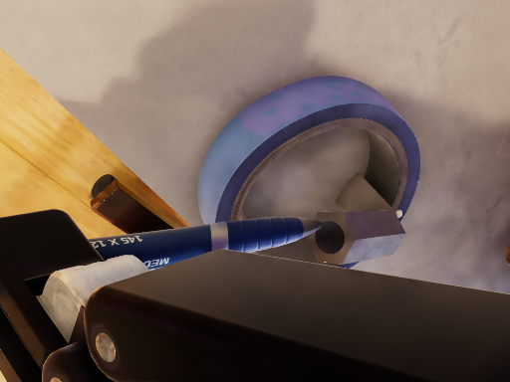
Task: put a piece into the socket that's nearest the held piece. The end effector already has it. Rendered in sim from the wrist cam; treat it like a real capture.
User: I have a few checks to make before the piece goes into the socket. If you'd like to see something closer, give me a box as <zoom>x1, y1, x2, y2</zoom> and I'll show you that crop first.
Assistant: <zoom>250, 150, 390, 290</zoom>
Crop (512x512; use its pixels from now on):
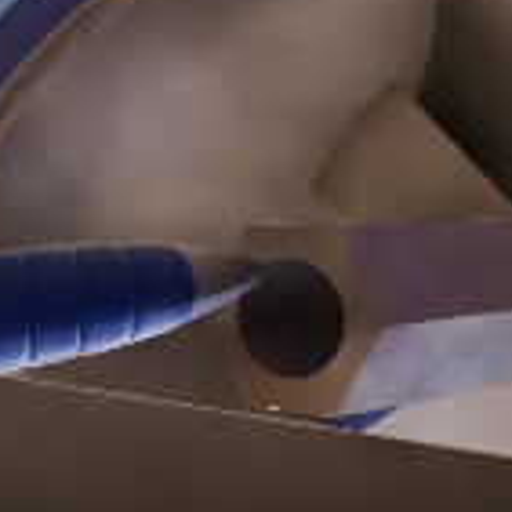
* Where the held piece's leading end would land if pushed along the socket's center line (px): (266, 270)
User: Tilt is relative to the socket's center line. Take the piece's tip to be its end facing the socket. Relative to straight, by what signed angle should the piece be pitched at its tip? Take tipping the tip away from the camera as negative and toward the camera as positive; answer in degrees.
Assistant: -4°
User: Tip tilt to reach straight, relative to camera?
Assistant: 4° away from the camera.
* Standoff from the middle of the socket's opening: 2.7 mm
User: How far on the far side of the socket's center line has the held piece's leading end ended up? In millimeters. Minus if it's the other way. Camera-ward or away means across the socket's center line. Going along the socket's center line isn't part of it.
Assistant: 2.2
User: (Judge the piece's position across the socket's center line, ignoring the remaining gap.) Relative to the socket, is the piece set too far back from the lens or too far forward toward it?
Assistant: Too far back from the lens, 2.2 mm.
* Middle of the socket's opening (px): (289, 318)
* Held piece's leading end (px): (251, 271)
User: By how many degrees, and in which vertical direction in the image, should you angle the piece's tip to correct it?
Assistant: 3° down
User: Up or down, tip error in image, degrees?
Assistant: Up 3°
